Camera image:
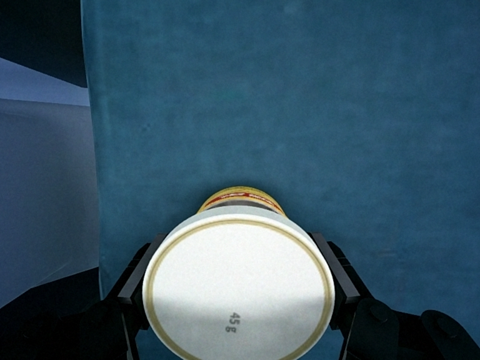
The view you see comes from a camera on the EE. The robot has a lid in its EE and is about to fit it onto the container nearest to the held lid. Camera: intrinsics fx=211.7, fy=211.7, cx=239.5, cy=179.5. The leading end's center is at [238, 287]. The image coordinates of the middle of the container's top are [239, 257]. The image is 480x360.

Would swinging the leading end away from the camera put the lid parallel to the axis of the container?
yes
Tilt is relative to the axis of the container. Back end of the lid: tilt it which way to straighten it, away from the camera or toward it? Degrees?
Toward the camera, 5°
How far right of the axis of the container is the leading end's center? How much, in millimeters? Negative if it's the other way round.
-0.3
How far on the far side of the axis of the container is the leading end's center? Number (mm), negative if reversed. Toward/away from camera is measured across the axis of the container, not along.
-3.4
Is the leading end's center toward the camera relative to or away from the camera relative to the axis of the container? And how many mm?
toward, 3.4 mm
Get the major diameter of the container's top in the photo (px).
125 px
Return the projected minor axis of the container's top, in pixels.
115 px
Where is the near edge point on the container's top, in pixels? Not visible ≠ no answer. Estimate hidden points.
[241, 196]
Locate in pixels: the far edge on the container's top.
[238, 313]
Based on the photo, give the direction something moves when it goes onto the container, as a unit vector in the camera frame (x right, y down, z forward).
[0.02, -0.16, 0.99]
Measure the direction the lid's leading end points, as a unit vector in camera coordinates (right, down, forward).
[0.02, -0.24, 0.97]
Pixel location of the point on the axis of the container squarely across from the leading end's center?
[238, 294]
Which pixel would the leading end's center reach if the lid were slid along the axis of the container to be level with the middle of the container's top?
[239, 252]
